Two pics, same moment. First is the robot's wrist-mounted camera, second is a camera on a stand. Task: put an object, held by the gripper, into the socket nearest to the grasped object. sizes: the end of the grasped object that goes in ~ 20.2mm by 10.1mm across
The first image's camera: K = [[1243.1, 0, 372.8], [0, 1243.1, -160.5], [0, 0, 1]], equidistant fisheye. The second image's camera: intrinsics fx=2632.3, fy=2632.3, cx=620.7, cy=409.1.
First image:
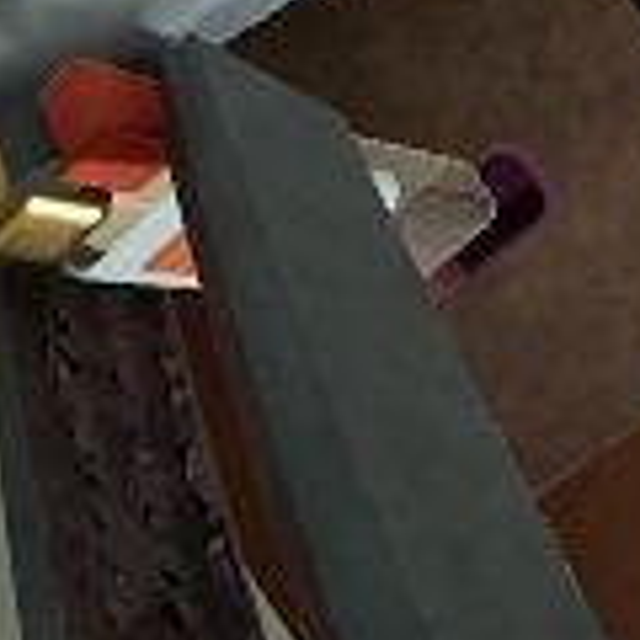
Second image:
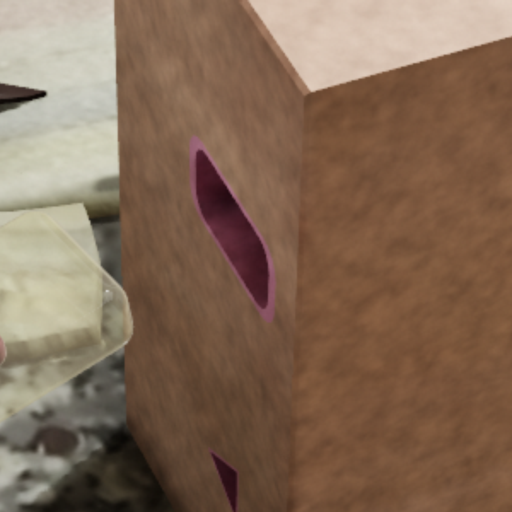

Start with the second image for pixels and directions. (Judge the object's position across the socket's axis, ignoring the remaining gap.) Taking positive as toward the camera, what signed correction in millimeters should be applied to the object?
-2.7 mm

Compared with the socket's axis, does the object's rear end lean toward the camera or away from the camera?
toward

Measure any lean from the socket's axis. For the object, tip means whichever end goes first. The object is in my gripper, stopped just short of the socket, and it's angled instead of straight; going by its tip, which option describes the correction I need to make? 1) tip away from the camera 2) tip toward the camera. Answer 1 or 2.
2
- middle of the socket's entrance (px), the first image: (470, 220)
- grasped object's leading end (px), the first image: (434, 231)
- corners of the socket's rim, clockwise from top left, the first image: (389, 233), (507, 143), (555, 207), (433, 297)
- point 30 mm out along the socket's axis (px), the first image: (409, 202)
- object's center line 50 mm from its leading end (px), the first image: (172, 192)
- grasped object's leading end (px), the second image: (92, 268)
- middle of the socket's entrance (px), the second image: (231, 228)
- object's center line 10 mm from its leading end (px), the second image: (21, 310)
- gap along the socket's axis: 18.6 mm
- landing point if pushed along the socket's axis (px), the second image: (237, 225)
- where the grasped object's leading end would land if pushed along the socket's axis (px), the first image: (470, 239)
